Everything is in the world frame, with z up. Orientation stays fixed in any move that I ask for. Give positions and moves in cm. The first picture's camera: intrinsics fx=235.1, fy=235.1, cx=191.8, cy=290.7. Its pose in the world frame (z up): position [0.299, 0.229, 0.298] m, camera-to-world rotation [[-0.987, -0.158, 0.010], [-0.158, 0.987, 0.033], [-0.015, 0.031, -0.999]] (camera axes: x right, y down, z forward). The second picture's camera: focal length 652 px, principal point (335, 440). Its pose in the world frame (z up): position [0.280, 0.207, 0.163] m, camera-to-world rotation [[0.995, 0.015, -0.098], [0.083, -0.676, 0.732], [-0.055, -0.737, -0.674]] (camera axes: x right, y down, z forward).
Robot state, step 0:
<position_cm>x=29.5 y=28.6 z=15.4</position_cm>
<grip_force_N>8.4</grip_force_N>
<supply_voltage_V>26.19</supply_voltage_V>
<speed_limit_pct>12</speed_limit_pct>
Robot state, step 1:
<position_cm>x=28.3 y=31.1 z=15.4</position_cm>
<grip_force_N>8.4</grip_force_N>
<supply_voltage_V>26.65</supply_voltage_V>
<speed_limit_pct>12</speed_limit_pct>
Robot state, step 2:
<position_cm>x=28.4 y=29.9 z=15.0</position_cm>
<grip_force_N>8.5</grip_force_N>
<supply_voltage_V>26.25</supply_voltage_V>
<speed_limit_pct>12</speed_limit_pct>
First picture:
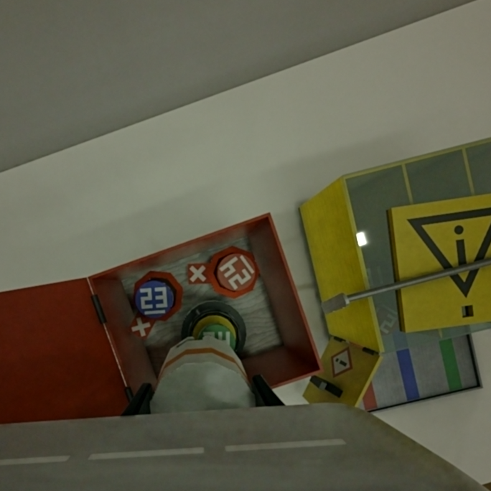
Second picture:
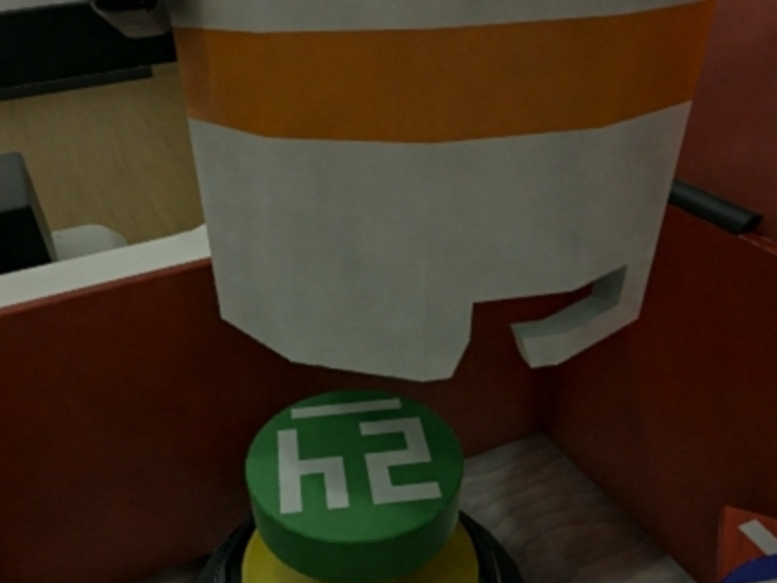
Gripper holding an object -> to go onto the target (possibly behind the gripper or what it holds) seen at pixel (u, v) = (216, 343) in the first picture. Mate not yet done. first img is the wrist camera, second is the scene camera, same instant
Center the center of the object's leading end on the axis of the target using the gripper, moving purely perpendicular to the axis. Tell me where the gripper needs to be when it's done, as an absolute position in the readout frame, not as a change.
x=27.4 y=27.8 z=15.0
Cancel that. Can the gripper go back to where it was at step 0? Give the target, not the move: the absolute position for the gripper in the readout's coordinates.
x=29.5 y=28.6 z=15.4
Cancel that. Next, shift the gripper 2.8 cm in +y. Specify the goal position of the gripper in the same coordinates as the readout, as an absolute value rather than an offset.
x=28.4 y=32.7 z=15.0
